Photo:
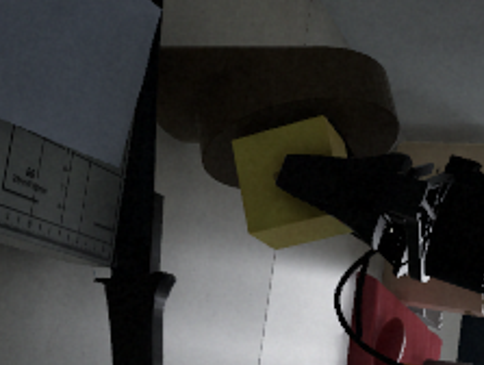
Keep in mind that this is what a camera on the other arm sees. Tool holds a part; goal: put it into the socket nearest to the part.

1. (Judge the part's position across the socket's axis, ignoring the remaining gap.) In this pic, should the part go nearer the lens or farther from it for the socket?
Farther
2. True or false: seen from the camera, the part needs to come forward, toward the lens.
False
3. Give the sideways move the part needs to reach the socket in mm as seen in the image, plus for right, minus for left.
+6.1 mm
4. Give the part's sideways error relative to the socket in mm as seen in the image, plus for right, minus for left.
-6.1 mm
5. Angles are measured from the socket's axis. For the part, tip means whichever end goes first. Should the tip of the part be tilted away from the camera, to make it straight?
Yes
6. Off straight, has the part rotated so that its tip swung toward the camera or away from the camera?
Toward the camera
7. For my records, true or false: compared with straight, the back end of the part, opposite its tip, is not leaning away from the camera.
False
